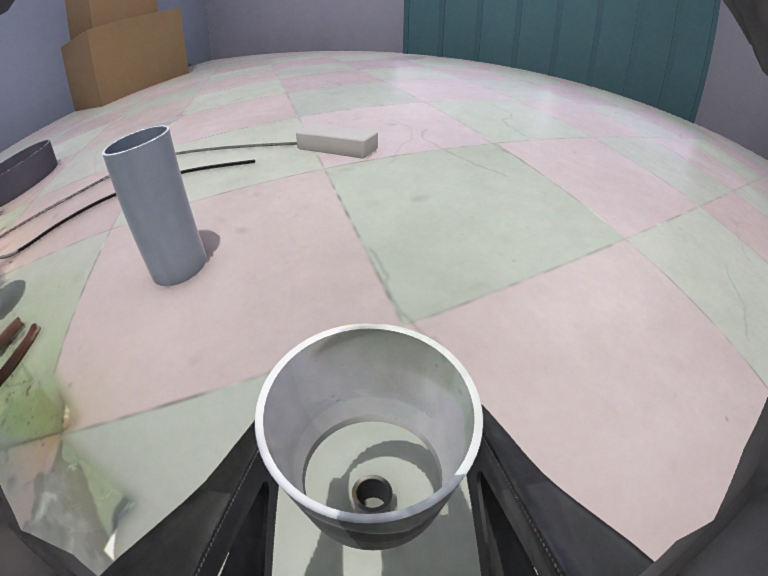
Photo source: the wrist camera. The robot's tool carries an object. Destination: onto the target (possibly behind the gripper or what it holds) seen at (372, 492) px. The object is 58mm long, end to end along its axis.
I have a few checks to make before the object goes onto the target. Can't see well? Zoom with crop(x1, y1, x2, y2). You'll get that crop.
crop(250, 326, 500, 576)
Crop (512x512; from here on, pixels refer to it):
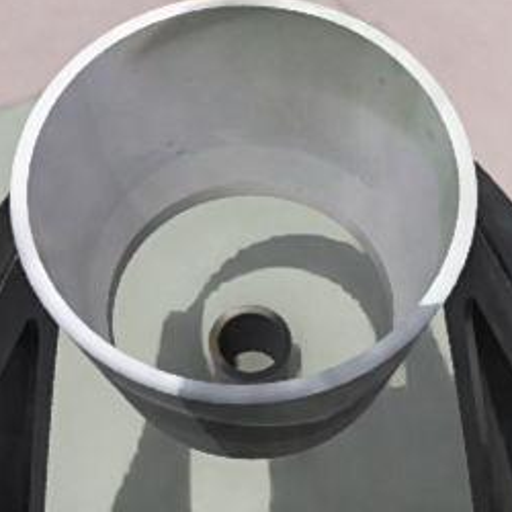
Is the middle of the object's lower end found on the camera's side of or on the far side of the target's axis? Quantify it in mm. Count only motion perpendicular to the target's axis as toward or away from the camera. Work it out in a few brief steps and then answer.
Bottom at (250, 316), target at (250, 341)
Gap along the axis ≈ 29.0 mm
Pushed straight on, it lands at (253, 354)
Its miss has a component of 13.7 px towards the camera
Scale that way ≈ 4.28 px/mm
Offset = 13.7 / 4.28 = 3.2 mm
So: 3.2 mm to the camera's side
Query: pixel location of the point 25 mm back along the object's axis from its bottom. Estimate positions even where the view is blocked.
(247, 269)
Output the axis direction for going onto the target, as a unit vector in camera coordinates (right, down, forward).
[-0.01, 0.74, 0.67]
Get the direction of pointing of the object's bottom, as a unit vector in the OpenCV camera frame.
[-0.01, 0.73, 0.68]
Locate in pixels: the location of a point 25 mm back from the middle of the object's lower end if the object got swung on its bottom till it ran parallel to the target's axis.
(247, 268)
